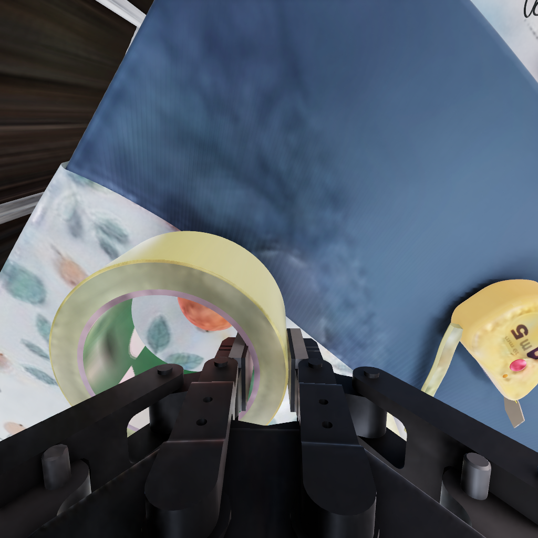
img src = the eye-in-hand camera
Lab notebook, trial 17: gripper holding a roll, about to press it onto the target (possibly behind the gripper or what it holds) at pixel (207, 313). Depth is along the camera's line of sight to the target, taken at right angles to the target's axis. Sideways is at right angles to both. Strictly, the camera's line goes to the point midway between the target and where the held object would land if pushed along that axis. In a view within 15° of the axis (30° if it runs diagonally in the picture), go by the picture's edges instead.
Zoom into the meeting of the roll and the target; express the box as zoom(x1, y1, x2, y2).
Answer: zoom(50, 210, 310, 470)
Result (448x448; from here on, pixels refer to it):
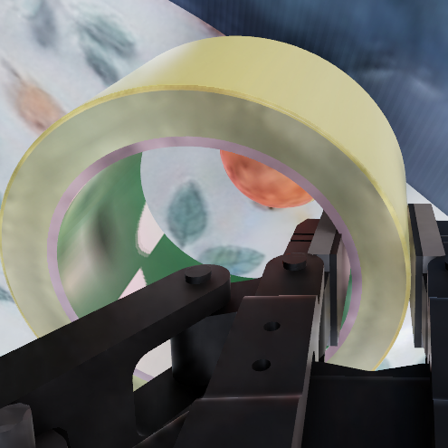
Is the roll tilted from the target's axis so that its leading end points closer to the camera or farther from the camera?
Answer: farther
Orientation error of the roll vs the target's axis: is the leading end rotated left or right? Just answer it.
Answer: right
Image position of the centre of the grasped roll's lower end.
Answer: (251, 187)
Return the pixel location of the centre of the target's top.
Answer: (272, 178)
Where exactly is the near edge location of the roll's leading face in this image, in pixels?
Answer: (305, 49)
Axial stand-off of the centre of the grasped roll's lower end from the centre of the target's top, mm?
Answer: 6 mm
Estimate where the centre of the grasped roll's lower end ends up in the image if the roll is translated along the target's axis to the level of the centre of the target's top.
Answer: (255, 176)
